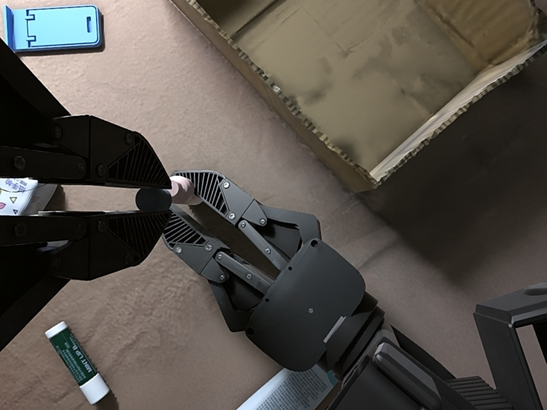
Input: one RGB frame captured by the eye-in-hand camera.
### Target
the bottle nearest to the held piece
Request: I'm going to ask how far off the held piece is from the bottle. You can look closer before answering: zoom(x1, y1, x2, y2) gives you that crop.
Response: zoom(130, 140, 230, 240)
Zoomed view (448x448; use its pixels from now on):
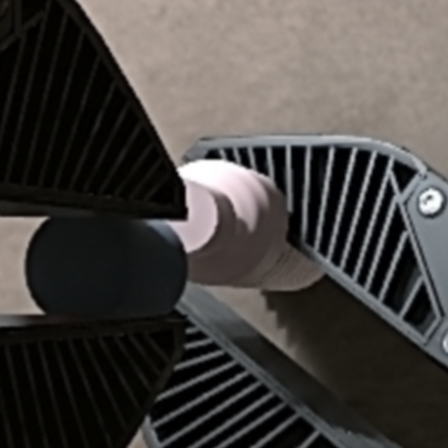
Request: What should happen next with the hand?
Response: Tilt the held piece's rear end 2 degrees up in the image and 15 degrees toward the camera, pivoting on its leading end. Move the held piece 8.4 mm up in the image and 4.4 mm away from the camera. Then guide it straight on.
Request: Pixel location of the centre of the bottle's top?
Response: [180, 216]
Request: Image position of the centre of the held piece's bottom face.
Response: [141, 269]
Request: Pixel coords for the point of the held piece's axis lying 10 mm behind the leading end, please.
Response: [97, 267]
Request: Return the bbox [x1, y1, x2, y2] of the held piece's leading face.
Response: [92, 213, 191, 325]
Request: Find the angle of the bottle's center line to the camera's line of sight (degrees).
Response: 17
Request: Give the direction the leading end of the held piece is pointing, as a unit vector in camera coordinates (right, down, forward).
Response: [0.25, 0.01, 0.97]
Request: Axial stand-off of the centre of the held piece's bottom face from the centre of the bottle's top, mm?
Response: 27.2 mm
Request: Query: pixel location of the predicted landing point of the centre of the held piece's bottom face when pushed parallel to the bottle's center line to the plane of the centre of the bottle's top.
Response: [200, 274]
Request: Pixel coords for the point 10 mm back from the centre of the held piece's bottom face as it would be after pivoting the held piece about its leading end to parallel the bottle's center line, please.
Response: [115, 267]
